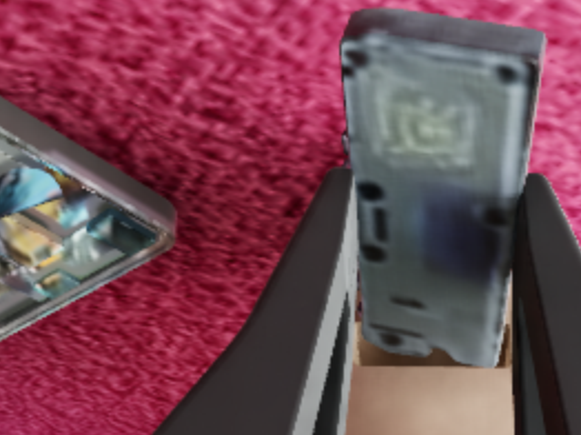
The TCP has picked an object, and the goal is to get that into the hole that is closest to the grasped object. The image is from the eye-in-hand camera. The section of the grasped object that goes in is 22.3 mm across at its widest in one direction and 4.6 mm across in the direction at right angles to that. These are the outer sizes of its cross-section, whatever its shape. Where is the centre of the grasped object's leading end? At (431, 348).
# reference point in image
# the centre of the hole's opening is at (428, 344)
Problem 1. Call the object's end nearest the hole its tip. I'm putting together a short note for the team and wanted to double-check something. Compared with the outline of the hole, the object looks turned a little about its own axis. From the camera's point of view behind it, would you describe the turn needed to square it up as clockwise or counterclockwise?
Counterclockwise

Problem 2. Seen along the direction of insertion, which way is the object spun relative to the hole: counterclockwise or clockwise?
It's spun clockwise.

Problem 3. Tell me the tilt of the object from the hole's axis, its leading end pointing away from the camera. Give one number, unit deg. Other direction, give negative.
-1

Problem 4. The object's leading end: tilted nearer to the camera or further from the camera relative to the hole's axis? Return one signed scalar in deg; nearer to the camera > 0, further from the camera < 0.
1

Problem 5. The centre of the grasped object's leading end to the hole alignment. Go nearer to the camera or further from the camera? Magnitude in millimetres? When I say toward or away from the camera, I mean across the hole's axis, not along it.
Further, 3 mm

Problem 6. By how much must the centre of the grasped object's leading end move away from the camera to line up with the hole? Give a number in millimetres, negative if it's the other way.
3

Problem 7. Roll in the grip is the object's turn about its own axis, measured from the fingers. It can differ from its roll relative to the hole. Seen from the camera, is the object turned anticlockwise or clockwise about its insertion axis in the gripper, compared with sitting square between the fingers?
Clockwise

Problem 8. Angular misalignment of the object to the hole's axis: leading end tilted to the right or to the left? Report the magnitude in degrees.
0 deg
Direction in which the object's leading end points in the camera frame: [0.02, 0.65, 0.76]
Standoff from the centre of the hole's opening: 4 mm
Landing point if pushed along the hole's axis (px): (430, 361)
